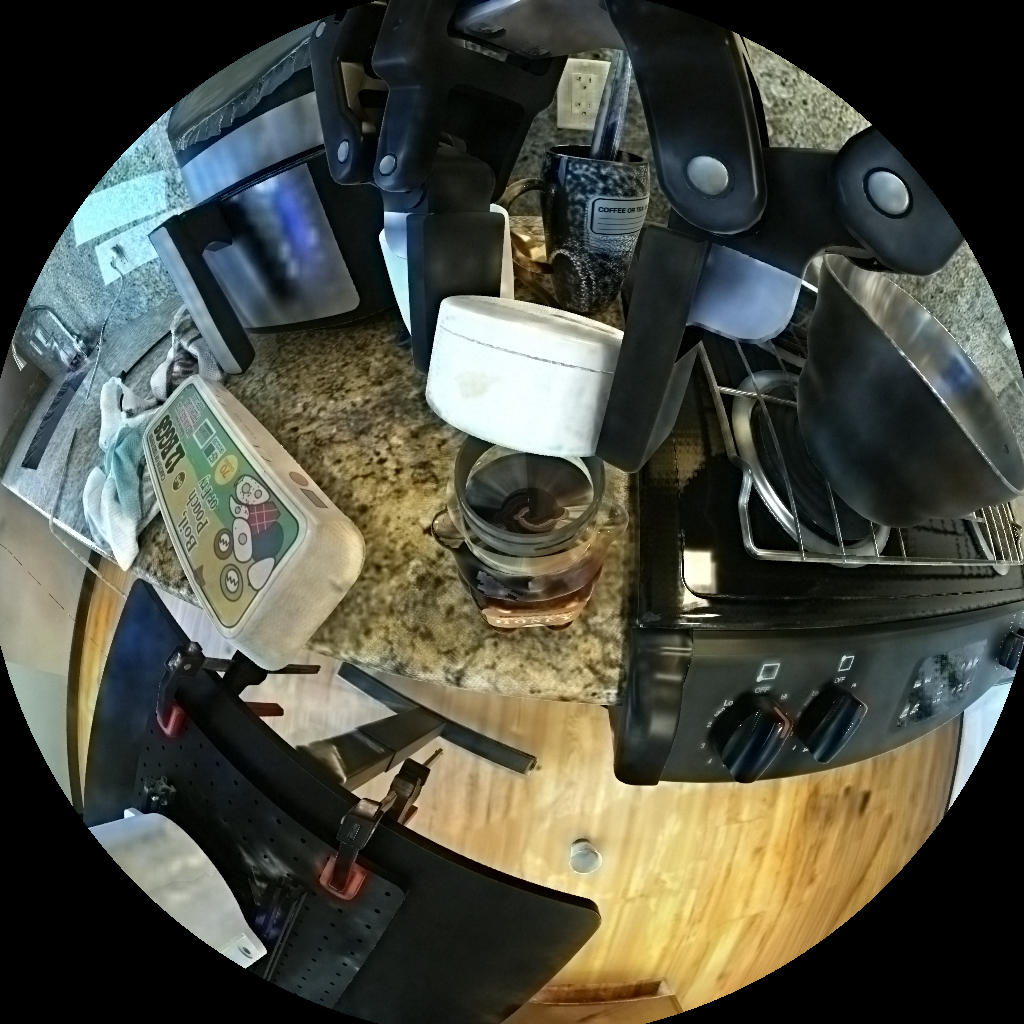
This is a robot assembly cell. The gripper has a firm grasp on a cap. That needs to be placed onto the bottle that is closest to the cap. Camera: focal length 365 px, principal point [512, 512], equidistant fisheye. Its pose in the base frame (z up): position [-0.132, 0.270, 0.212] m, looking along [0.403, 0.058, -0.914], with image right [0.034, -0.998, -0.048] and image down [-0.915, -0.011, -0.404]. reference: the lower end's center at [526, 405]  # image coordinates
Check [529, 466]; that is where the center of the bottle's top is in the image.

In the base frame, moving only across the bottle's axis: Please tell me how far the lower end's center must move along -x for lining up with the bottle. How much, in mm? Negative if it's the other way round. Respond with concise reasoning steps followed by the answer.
Move right ≈ 0.3 mm, along [0.03, -1.00, 0.00]
Move farther from the camera ≈ -8.0 mm, along [1.00, 0.03, 0.00]
x: 0.3 × 0.03 + -8.0 × 1.0 = -8.0 mm
Answer: 8.0

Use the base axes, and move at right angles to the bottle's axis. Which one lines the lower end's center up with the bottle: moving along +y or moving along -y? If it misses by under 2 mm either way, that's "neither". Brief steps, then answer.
Move right ≈ 0.3 mm, along [0.03, -1.00, 0.00]
Move farther from the camera ≈ -8.0 mm, along [1.00, 0.03, 0.00]
y: 0.3 × -1.0 + -8.0 × 0.03 = -0.5 mm
Answer: neither

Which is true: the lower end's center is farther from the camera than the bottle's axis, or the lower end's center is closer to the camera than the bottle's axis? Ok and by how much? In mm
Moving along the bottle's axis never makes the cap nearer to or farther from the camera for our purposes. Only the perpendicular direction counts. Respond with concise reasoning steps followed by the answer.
Lower end at [526, 405], bottle at [529, 466]
Gap along the axis ≈ 11.0 mm
Pushed straight on, it lands at [527, 436]
Its miss has a component of 29.9 px farther from the camera
Scale that way ≈ 3.73 px/mm
Offset = 29.9 / 3.73 = 8.0 mm
Answer: farther, 8.0 mm

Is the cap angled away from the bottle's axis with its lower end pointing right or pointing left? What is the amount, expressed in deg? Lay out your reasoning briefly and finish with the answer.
Lower end at [526, 405]
10 mm back along its center line: [537, 359]
If it were straight, that would be at [525, 370]
The difference has a component of 12.8 px right
At about 5.34 px/mm, that's 12.8 / 5.34 = 2.4 mm
Its rear end leans asin(2.4 / 10) = 14° that way, so its lower end points left
Answer: left, 14 deg

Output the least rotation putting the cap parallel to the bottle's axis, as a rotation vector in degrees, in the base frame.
[-14, -28, 0]

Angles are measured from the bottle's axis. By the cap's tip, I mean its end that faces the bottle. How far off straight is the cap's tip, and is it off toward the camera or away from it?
28°, toward the camera

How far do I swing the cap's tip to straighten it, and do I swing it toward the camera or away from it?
28°, away from the camera

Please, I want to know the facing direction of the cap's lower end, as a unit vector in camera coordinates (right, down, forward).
[-0.20, 0.77, 0.61]

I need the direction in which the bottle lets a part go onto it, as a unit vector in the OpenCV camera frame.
[0.05, 0.40, 0.91]

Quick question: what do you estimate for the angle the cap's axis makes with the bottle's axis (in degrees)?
31 deg
